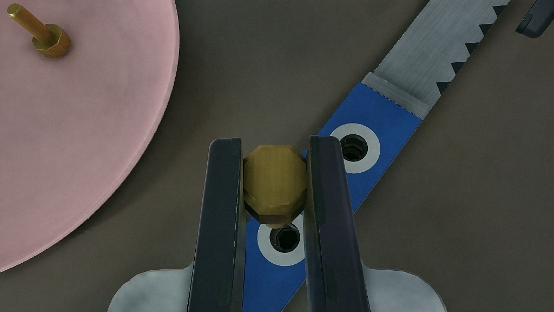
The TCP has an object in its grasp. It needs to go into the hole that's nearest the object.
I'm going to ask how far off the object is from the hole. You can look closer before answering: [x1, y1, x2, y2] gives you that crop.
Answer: [210, 160, 320, 270]
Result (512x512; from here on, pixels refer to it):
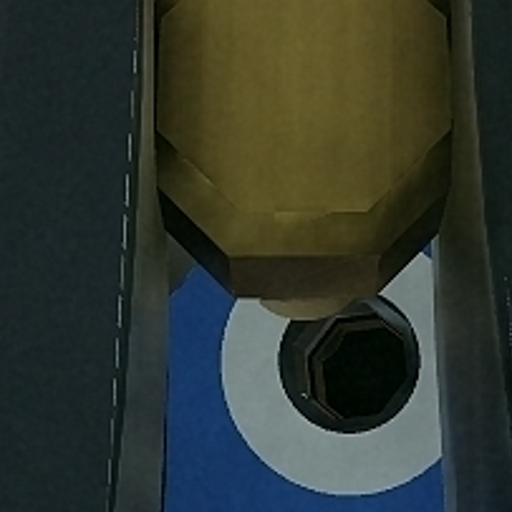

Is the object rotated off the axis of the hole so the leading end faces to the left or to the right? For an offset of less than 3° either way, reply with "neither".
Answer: Left

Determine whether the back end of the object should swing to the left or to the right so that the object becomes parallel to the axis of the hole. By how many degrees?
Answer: Left, 7°

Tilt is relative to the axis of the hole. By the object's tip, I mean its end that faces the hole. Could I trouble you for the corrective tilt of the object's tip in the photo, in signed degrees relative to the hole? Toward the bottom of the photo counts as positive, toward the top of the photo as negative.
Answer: -8°

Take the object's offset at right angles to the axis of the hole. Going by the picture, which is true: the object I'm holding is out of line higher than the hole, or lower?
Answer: higher

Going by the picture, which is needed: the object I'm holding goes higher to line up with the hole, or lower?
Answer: lower

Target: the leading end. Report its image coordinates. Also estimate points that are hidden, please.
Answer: (304, 264)

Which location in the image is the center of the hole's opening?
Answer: (348, 359)

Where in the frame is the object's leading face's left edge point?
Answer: (243, 263)

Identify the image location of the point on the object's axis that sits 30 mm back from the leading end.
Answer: (303, 79)

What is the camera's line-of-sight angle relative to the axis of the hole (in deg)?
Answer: 7°

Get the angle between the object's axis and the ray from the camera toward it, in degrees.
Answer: 16°

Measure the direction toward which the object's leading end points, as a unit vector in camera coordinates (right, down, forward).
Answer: [0.00, 0.43, 0.90]

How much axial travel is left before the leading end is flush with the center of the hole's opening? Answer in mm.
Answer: Can't tell exactly when looking along the axis: probably 25 to 40 mm. A look from the side would settle it.

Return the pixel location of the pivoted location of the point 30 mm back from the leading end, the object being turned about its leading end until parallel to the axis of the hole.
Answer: (219, 175)

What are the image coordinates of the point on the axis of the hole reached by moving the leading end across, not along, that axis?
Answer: (290, 313)

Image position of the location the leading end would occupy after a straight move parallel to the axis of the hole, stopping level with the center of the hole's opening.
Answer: (358, 321)

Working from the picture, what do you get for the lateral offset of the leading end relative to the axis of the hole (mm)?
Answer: 3.1 mm

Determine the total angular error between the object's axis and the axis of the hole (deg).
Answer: 11°
